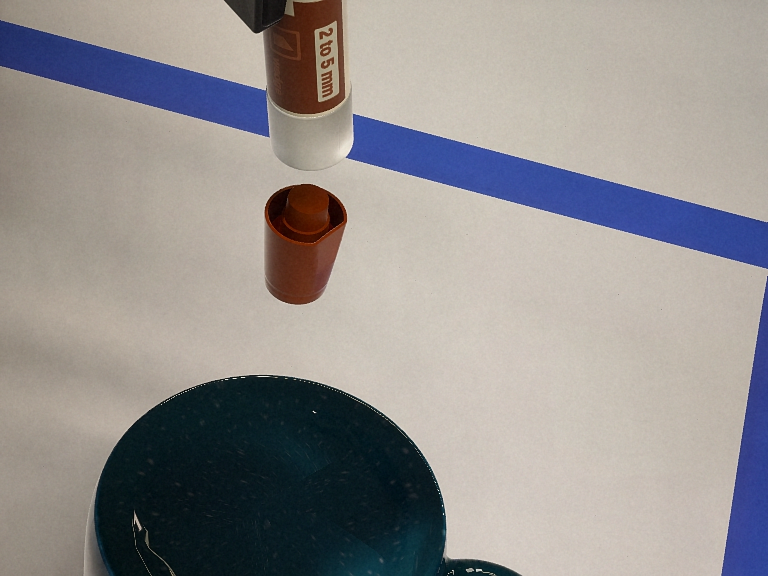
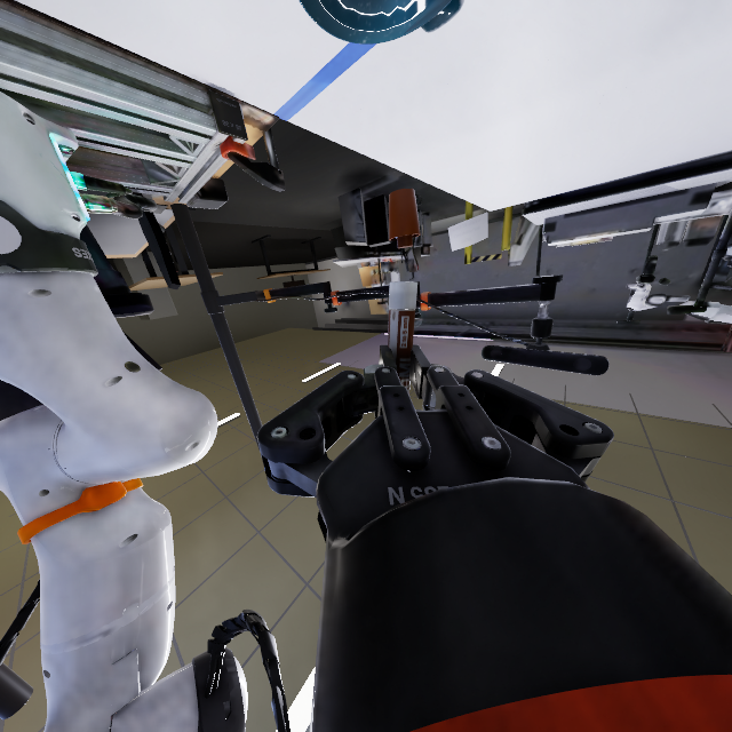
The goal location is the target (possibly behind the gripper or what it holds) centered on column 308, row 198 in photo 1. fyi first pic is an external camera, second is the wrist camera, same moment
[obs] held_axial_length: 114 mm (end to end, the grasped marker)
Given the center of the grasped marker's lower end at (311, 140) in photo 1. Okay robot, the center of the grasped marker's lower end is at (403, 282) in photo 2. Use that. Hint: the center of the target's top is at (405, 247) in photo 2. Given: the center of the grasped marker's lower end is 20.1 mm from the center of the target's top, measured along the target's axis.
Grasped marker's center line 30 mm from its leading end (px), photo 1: (306, 40)
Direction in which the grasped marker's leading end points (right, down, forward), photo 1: [0.01, 0.62, 0.78]
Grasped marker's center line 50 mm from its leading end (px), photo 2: (399, 357)
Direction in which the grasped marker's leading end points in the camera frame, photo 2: [0.01, -0.95, -0.30]
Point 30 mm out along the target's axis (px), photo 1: (324, 101)
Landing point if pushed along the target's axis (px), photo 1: (301, 204)
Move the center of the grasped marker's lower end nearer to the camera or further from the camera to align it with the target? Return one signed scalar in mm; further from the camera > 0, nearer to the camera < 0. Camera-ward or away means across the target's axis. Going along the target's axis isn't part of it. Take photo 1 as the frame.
+2
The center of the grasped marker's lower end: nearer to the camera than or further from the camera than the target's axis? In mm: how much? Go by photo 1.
Nearer, 2 mm
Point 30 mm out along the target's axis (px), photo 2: (408, 297)
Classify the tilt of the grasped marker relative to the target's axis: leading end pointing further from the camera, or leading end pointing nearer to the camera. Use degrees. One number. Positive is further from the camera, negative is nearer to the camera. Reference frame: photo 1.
+4
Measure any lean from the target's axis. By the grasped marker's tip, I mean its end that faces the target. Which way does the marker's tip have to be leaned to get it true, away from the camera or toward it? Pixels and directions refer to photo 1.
Toward
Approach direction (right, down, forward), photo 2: [-0.13, -0.93, -0.35]
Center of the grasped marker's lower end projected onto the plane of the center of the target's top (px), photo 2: (401, 247)
